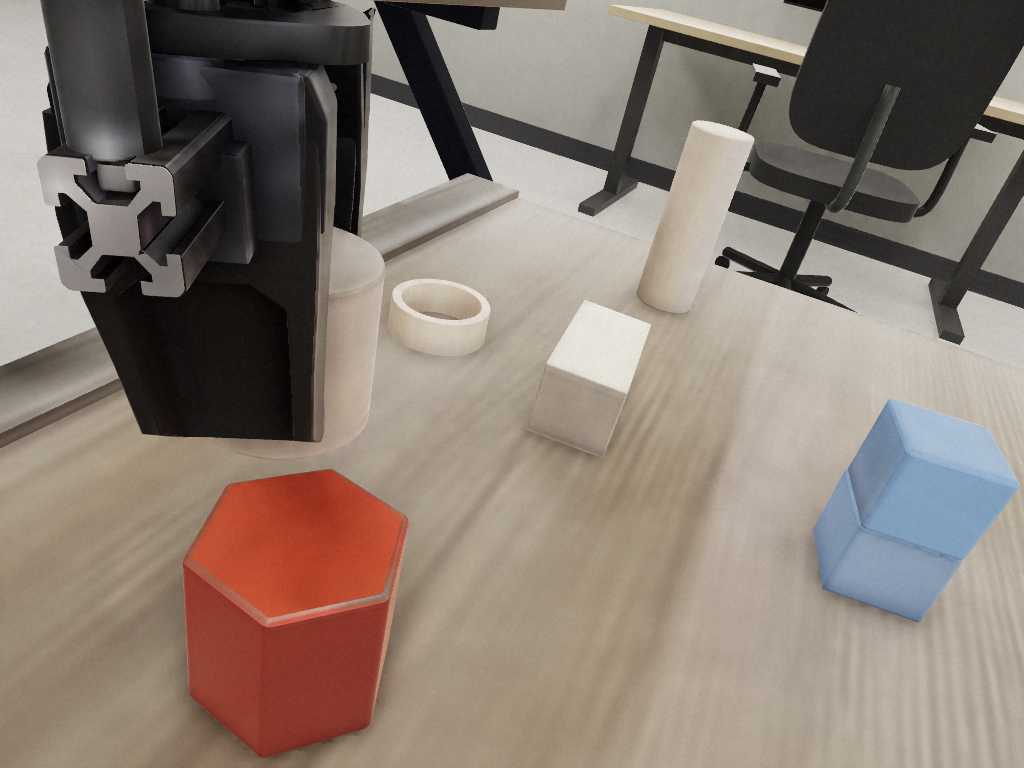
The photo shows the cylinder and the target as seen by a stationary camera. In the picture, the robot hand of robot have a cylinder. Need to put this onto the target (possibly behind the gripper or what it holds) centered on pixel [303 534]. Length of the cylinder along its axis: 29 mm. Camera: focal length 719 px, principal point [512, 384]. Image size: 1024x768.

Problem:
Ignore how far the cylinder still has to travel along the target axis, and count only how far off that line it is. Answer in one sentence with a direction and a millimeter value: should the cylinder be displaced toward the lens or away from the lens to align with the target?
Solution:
It should be displaced 2.9 mm toward the lens.
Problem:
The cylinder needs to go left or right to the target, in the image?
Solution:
Right
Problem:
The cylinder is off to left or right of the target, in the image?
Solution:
Left
